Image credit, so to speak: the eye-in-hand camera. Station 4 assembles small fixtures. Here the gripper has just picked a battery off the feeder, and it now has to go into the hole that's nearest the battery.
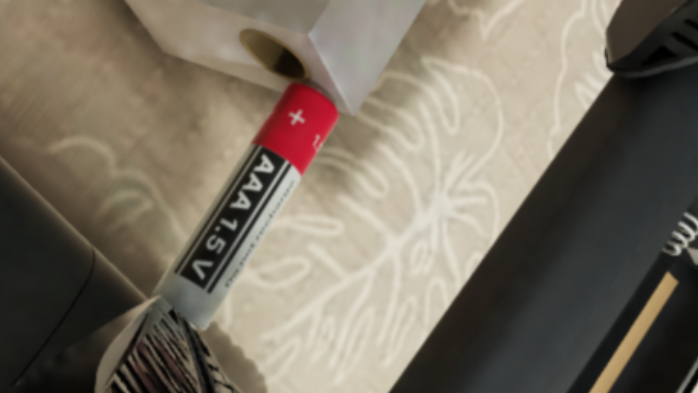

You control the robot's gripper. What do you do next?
Shift the battery 9.3 mm to the left and 3.0 mm nearer to the camera. Then slide it straight in.
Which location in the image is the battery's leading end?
(317, 94)
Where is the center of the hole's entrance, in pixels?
(275, 56)
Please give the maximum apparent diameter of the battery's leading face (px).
59 px
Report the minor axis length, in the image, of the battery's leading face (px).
22 px
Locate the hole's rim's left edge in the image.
(246, 37)
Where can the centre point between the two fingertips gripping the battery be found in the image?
(148, 316)
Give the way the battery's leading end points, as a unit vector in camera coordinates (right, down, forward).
[0.51, -0.83, 0.22]
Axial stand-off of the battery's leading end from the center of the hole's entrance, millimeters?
0.3 mm
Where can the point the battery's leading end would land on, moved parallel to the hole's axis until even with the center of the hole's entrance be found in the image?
(318, 93)
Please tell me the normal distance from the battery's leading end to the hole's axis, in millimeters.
9.8 mm
